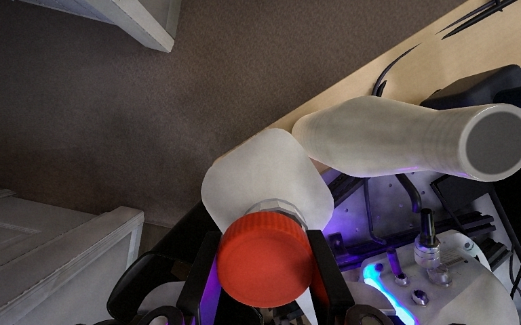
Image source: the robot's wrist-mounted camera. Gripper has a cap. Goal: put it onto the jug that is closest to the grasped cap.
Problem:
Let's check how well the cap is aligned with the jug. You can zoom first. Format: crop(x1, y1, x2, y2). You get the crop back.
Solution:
crop(180, 155, 350, 325)
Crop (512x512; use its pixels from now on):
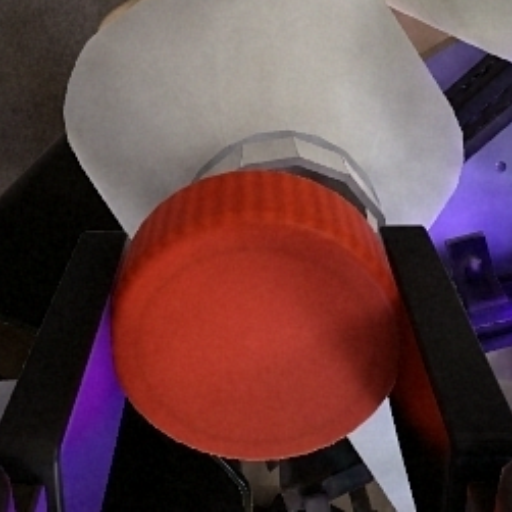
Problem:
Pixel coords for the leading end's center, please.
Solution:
(255, 282)
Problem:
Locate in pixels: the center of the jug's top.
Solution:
(286, 259)
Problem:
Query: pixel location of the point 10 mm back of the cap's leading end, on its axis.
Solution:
(255, 333)
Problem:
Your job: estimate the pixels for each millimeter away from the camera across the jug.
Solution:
5.8
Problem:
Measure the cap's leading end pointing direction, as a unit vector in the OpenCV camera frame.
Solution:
[0.01, -0.27, 0.96]
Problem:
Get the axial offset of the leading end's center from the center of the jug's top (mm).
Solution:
6 mm
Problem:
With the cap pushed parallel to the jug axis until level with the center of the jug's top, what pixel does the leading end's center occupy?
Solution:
(254, 262)
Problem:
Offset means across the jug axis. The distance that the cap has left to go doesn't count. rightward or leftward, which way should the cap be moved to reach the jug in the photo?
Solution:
rightward
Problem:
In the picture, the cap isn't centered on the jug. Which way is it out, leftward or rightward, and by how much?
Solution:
Leftward, 5 mm
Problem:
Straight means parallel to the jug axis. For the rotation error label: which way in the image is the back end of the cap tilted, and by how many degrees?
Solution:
Left, 2°
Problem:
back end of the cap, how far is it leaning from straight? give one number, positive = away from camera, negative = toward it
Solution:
+8°
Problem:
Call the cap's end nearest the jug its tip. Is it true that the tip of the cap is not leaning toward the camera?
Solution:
No
